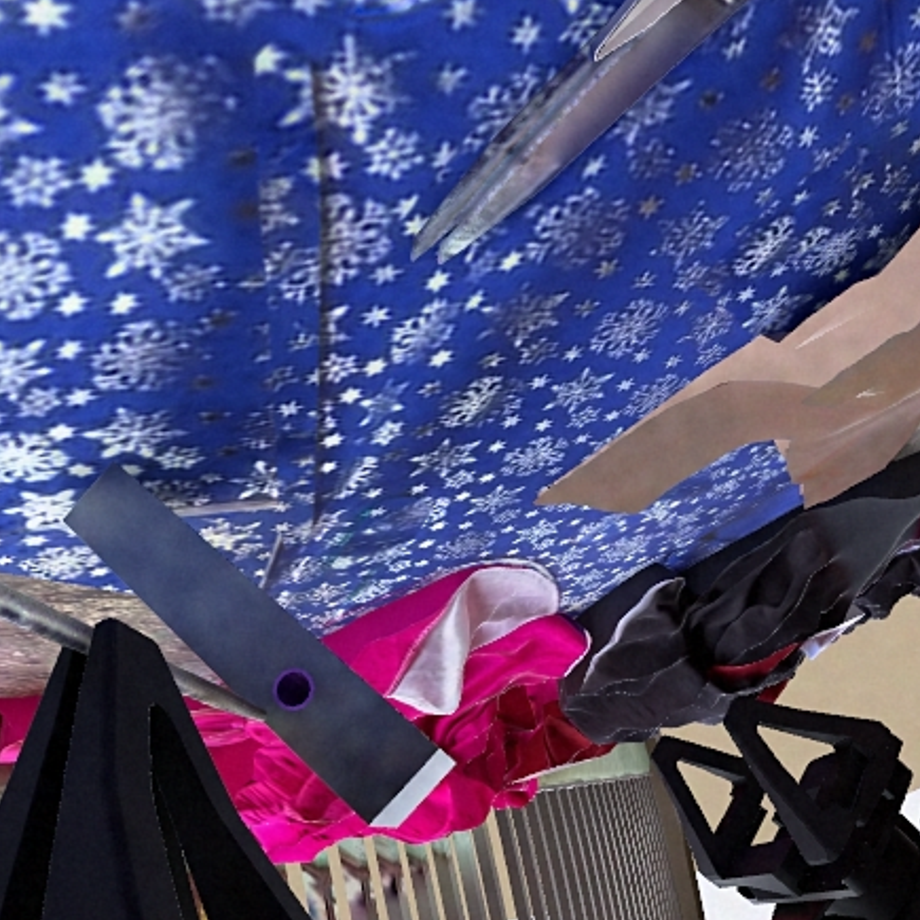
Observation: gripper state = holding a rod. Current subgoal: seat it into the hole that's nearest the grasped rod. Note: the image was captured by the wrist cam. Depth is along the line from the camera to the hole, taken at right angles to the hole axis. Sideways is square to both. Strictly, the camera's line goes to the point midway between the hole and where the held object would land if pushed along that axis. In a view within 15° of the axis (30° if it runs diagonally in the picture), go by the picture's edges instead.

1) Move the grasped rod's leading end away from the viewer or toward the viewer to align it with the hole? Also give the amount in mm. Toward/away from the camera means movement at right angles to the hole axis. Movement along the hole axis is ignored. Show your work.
Leading end at [263, 716], hole at [293, 689]
Gap along the axis ≈ 0.2 mm
Pushed straight in, it lands at [263, 716]
Its miss has a component of 13.0 px away from the viewer
Scale that way ≈ 4.04 px/mm
Offset = 13.0 / 4.04 = 3.2 mm
Answer: toward, 3.2 mm
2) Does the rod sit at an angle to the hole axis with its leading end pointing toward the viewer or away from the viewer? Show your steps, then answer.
If it were straight, the rod would be seen about 21° from end-on
It's seen about 28° from end-on
Its rear end leans 28 - 21 = 7° away from the viewer, so its leading end points toward the viewer
Answer: toward
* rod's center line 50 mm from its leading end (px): [142, 664]
